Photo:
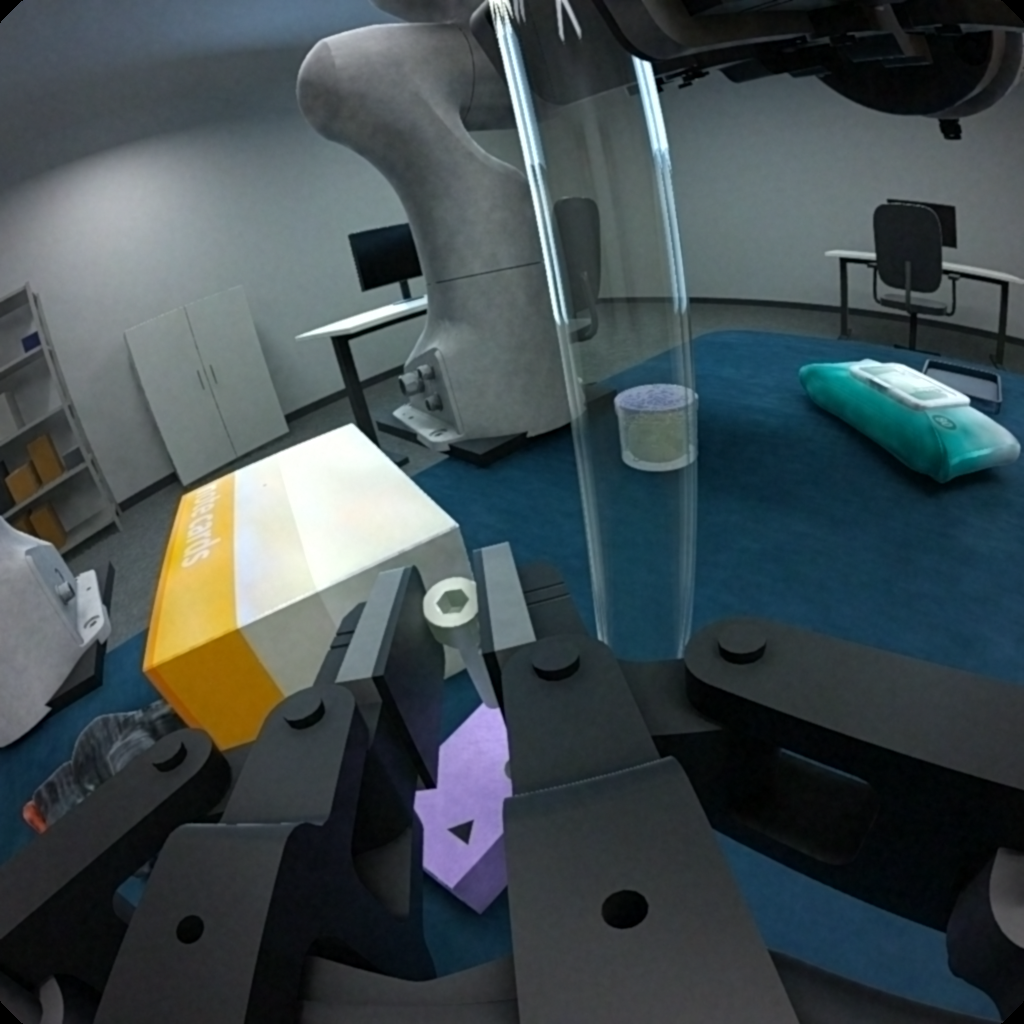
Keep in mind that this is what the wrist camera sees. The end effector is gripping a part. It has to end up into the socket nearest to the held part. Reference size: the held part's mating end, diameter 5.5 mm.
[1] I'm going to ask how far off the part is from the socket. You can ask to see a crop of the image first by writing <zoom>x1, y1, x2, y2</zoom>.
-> <zoom>390, 580, 620, 810</zoom>
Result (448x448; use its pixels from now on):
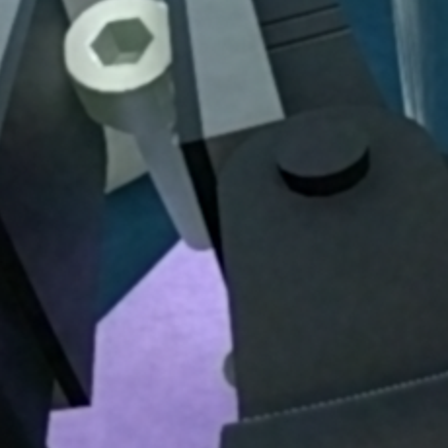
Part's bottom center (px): [203, 233]
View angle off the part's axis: 27.9°
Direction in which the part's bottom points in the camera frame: [0.16, 0.73, 0.66]
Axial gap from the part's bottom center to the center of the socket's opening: 32.3 mm
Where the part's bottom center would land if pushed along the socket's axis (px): [248, 356]
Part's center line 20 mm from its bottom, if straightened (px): [167, 128]
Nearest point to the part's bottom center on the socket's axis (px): [209, 244]
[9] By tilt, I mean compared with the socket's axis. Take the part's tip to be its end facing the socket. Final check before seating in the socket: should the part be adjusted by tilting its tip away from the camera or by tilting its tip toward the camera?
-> It should be adjusted by tilting its tip 11.7° toward the camera.
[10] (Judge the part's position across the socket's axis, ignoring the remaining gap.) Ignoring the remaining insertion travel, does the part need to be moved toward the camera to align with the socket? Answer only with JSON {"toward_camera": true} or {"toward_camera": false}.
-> {"toward_camera": true}
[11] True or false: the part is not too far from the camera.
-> False
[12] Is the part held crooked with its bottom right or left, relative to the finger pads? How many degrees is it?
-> 0.4° left
